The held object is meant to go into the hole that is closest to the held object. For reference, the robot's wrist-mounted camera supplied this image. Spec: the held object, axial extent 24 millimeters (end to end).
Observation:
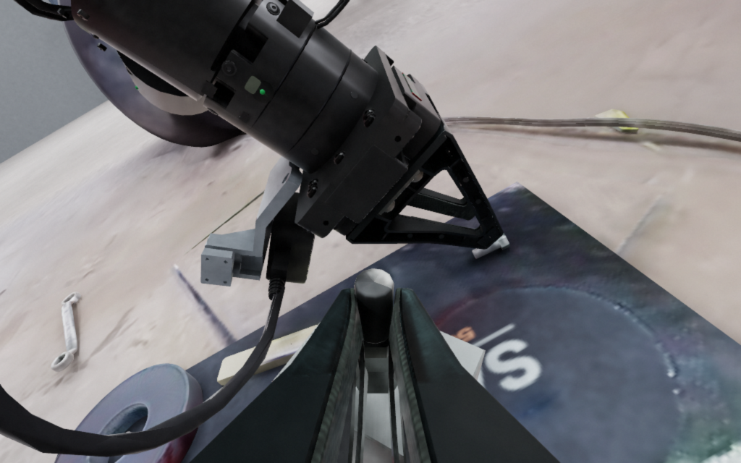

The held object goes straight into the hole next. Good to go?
Yes. It's lined up and straight, so slide it straight in.
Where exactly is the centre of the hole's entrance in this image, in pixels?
(375,368)
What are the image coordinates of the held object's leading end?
(374,343)
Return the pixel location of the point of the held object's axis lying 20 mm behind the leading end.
(374,293)
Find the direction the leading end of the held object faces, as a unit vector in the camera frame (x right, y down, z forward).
[0.00, 0.75, 0.66]
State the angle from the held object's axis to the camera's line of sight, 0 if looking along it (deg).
34°
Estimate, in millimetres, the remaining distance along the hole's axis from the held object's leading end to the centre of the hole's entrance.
14.9 mm
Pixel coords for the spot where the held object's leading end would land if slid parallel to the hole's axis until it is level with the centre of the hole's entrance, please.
(375,373)
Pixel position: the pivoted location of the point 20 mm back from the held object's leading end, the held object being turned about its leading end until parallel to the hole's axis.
(373,292)
